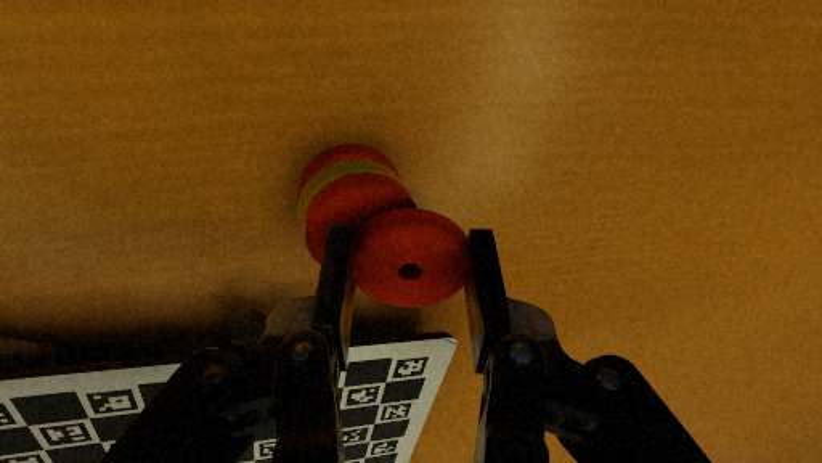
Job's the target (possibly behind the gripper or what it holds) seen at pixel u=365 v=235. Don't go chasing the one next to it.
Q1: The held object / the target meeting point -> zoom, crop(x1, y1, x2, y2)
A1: crop(290, 90, 570, 370)
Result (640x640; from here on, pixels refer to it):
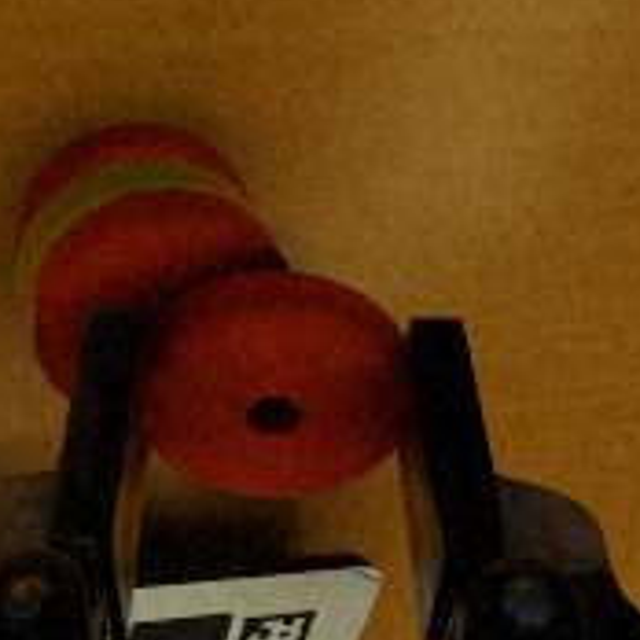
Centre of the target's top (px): x=171, y=332
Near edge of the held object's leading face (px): x=242, y=267
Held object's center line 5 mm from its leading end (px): x=274, y=393
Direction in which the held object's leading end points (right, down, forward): [0.00, -0.69, 0.72]
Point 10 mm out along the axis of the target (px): x=184, y=377
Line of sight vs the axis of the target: 39°
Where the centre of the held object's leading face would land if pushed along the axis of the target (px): x=261, y=334
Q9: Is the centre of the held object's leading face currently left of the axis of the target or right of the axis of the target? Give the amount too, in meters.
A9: 0.0121 m right
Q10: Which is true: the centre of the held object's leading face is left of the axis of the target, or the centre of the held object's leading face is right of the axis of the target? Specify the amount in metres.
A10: 0.0121 m right
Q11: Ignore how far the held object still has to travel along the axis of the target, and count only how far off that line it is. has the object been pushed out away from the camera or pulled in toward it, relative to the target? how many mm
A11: pushed out away from the camera, 6.0 mm
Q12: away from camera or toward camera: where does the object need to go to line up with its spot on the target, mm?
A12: toward camera, 6.0 mm
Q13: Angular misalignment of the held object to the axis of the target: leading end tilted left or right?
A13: Right
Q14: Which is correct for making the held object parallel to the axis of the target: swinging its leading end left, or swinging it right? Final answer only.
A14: Left
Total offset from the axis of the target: 0.0135 m
